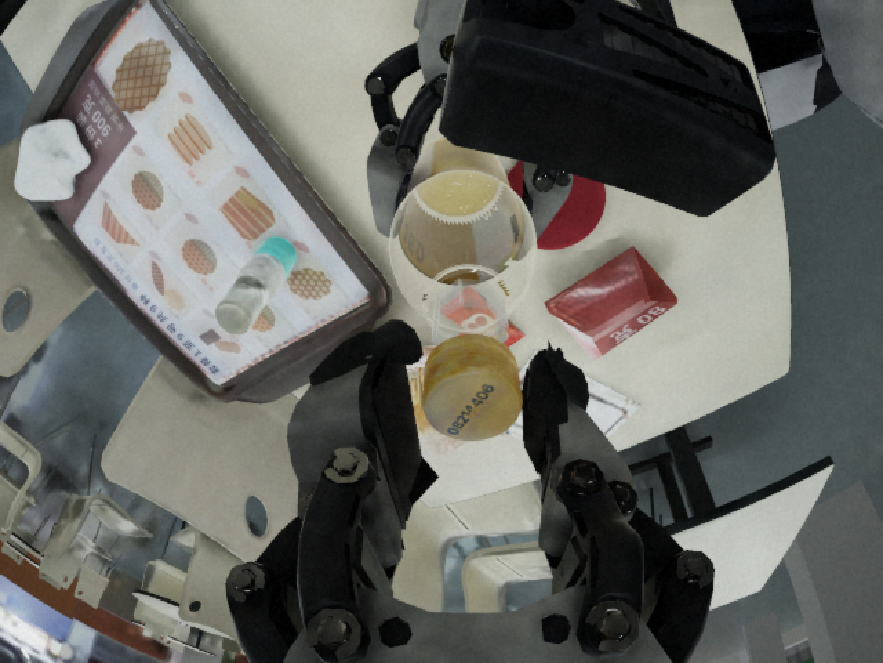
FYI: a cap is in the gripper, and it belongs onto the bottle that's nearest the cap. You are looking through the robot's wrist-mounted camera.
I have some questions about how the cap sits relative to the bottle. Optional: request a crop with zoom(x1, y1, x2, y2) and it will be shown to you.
zoom(370, 280, 530, 440)
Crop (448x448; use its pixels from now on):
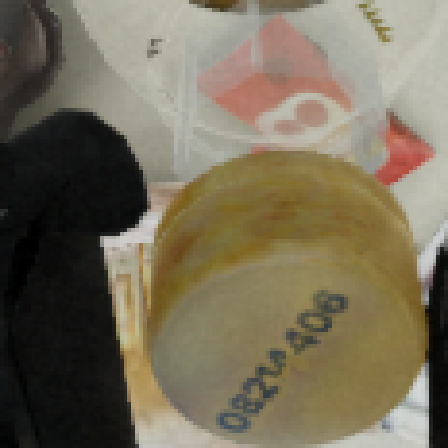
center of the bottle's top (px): (280, 150)
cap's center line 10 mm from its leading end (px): (286, 315)
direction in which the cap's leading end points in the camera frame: [0.02, -0.56, 0.83]
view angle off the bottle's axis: 38°
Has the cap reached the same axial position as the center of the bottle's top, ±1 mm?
no
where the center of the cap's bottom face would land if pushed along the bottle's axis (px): (282, 231)
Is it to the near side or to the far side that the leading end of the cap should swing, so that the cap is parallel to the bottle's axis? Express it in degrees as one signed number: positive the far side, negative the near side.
-3
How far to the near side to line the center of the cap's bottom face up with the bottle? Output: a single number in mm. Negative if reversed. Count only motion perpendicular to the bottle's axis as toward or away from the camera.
11.7
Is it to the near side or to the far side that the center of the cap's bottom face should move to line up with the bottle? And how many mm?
11.7 mm to the near side
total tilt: 3°
